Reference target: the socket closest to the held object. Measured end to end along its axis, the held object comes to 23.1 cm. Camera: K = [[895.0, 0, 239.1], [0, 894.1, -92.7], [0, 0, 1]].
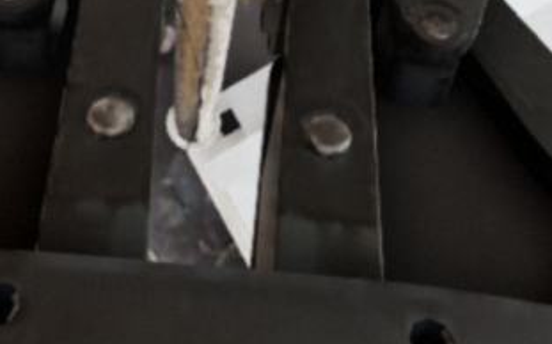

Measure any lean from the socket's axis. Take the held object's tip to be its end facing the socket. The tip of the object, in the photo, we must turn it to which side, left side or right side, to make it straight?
right
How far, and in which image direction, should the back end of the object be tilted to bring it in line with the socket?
2° to the left
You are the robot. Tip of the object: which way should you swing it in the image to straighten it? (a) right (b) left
a
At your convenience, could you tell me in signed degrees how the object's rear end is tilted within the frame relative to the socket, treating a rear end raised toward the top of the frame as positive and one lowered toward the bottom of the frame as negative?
+16°
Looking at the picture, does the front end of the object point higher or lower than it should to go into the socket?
lower
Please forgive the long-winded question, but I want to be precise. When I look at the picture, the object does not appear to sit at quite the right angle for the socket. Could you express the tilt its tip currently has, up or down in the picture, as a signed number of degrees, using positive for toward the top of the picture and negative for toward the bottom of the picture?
-16°
